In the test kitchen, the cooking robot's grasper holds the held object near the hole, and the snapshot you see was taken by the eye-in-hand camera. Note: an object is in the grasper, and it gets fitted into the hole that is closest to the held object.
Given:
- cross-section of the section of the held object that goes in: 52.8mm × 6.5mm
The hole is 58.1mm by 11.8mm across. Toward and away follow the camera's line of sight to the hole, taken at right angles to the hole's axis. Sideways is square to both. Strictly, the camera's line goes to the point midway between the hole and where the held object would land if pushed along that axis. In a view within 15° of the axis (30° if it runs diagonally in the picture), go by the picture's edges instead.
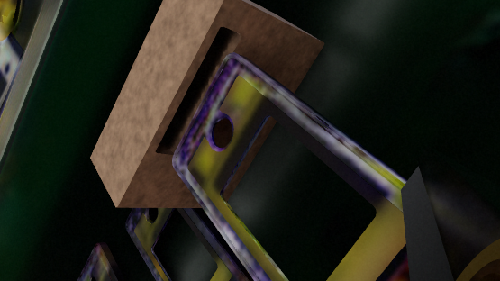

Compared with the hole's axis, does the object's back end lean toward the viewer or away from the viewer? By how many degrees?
Toward, 1°
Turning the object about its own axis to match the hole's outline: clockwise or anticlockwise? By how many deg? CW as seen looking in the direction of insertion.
Clockwise, 1°
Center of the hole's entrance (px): (197, 95)
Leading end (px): (202, 109)
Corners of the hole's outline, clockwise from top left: (221, 25), (242, 34), (177, 155), (154, 152)
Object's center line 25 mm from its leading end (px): (237, 146)
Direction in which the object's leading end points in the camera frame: [-0.51, -0.53, 0.68]
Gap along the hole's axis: 5.9 mm
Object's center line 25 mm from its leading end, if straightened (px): (238, 146)
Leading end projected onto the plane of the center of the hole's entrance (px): (195, 101)
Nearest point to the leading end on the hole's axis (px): (204, 103)
